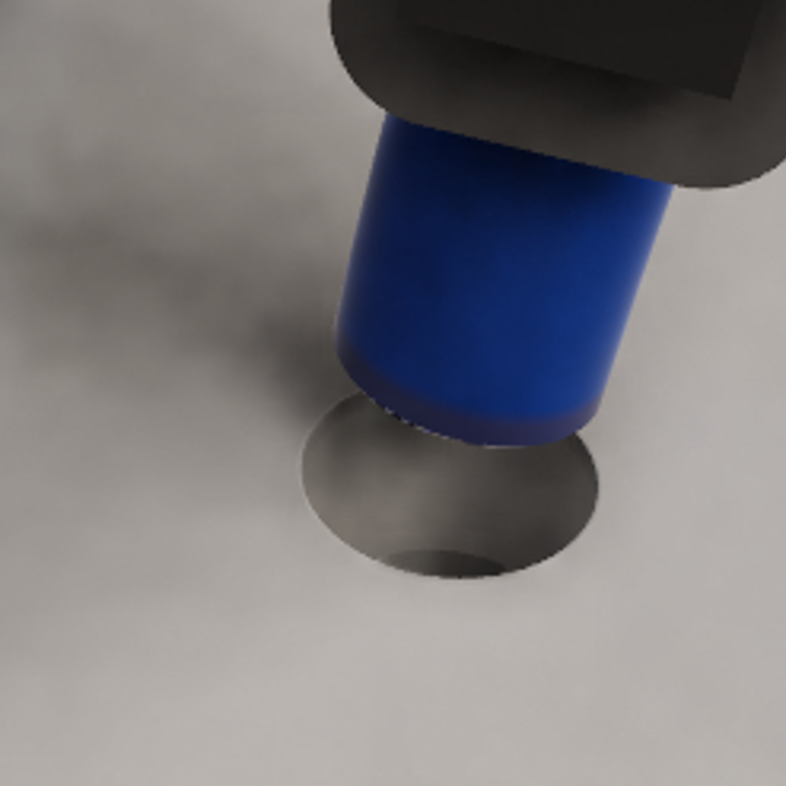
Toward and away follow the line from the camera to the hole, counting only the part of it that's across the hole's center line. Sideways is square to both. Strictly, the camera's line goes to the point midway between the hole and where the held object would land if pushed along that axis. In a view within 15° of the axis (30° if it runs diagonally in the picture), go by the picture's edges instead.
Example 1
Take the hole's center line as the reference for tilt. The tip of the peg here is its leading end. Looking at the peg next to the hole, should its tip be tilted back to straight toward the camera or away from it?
Its tip should be tilted back away from the camera.
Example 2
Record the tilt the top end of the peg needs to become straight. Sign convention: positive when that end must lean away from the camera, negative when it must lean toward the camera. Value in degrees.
-3°
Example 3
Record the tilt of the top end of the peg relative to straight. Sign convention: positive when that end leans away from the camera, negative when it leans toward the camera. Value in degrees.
3°
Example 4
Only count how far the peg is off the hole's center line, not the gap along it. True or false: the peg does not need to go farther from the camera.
True
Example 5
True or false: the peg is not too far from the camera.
False
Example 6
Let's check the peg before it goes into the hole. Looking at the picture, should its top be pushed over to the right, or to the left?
Left
